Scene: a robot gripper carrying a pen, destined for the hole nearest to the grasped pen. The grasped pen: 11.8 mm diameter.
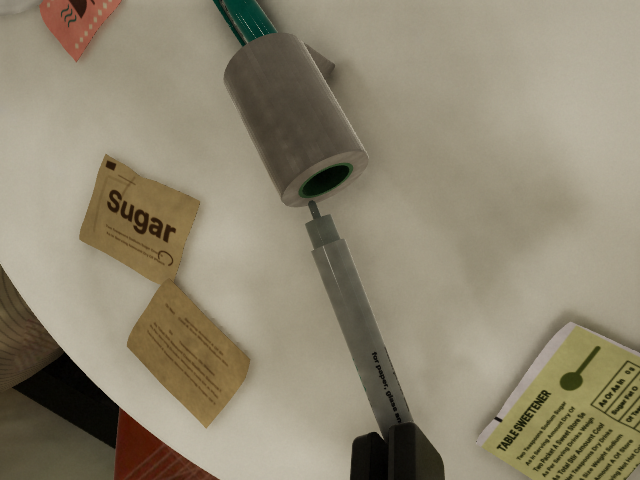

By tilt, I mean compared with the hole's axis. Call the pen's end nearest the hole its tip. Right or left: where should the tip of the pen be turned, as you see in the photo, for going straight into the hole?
left

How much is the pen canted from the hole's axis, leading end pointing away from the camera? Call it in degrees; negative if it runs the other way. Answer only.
-11

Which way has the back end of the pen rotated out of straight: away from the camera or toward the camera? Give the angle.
Away from the camera, 11°

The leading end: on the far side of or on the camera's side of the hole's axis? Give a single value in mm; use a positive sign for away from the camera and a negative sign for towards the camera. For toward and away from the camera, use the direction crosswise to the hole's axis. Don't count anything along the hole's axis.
2.0

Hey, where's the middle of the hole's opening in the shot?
(325, 181)

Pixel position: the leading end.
(310, 200)

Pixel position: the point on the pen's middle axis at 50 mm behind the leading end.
(367, 347)

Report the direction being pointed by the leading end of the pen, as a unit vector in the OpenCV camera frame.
[-0.36, -0.93, 0.07]

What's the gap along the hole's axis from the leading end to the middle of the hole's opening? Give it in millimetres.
2.6 mm

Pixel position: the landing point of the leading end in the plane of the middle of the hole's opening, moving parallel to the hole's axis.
(307, 193)

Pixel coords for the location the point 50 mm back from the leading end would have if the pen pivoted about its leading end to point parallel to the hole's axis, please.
(384, 343)
